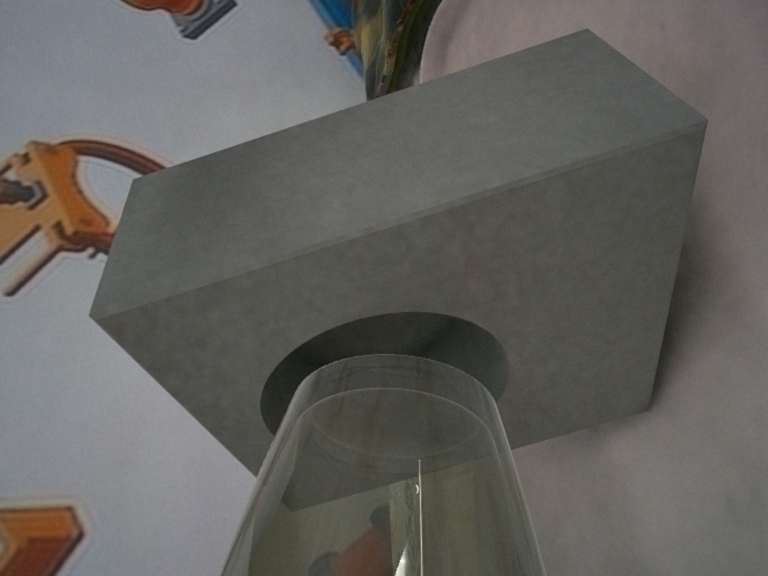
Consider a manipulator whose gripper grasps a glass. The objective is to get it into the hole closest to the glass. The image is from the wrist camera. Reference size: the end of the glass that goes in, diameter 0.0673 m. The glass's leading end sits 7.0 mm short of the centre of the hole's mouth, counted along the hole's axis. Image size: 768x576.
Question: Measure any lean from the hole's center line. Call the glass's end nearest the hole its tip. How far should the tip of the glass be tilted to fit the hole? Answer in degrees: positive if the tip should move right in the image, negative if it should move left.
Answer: -14°
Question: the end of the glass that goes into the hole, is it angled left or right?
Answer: right
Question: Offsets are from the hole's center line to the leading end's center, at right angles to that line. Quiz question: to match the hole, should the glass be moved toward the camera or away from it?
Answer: Away from it
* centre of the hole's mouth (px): (388, 398)
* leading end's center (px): (394, 412)
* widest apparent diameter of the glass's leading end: 203 px
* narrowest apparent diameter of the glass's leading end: 108 px
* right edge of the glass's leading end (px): (497, 412)
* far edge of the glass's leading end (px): (404, 459)
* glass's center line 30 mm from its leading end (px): (387, 528)
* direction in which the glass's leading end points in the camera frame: [0.07, -0.72, 0.69]
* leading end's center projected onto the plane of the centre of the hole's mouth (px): (390, 391)
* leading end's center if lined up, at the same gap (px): (392, 419)
